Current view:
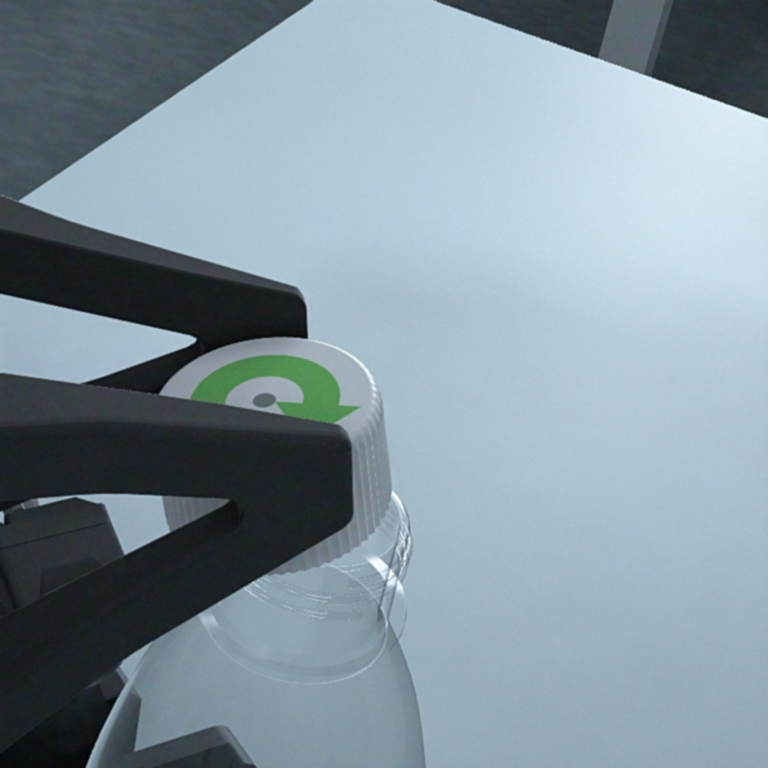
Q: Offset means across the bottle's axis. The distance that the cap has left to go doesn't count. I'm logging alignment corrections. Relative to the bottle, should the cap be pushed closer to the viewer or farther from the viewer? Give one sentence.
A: It should be pushed farther from the viewer.
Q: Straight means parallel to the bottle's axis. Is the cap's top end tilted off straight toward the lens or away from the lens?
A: Toward the lens, 4 degrees.
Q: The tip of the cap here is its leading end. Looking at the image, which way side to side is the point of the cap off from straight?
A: Right
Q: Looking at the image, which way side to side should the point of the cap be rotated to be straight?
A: Left
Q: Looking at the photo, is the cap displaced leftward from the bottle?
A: Yes
